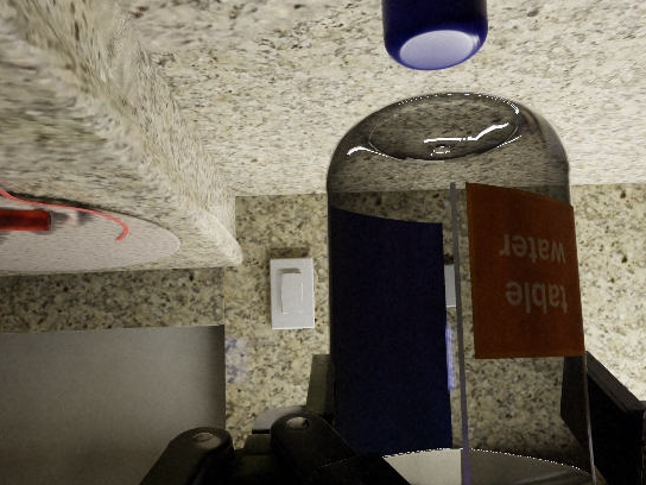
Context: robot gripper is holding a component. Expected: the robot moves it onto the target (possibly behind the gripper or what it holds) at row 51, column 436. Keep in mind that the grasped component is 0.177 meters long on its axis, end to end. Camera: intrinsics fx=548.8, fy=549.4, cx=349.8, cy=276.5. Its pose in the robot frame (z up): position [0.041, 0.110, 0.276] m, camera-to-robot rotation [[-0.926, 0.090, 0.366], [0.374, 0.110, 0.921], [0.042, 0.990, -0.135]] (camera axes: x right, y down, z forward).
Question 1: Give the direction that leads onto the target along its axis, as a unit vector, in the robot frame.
[0.00, 0.00, -1.00]

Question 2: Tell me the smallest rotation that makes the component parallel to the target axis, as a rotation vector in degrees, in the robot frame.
[0, -1, 0]

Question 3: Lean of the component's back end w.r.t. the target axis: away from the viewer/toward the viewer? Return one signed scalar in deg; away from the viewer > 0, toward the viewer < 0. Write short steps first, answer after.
If it were straight, the component would be seen about 68° from end-on
It's seen about 68° from end-on
Its back end leans 68 - 68 = 0°
Answer: 0

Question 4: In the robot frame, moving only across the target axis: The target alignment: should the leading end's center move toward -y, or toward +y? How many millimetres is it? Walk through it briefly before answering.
Move to the right ≈ 0.1 mm, along [-0.98, 0.19, 0.00]
Move away from the viewer ≈ -4.1 mm, along [0.19, 0.98, 0.00]
y: 0.1 × 0.19 + -4.1 × 0.98 = -4.0 mm
Answer: 4.0 mm -y

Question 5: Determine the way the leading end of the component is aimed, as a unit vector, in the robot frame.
[-0.02, 0.01, -1.00]

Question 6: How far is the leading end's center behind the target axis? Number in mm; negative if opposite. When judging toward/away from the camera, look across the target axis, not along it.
4.1

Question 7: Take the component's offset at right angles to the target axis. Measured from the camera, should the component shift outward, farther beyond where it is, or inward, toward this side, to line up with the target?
Inward

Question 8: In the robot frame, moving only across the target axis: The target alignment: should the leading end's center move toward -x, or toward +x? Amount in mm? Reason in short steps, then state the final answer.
Move to the right ≈ 0.1 mm, along [-0.98, 0.19, 0.00]
Move away from the viewer ≈ -4.1 mm, along [0.19, 0.98, 0.00]
x: 0.1 × -0.98 + -4.1 × 0.19 = -0.9 mm
Answer: 0.9 mm -x
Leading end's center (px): [441, 130]
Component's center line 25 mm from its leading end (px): [445, 212]
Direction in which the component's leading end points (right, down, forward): [-0.02, -0.99, 0.14]
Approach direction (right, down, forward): [-0.04, -0.99, 0.14]
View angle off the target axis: 61°
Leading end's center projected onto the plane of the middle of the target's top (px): [436, 58]
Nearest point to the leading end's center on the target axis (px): [441, 124]
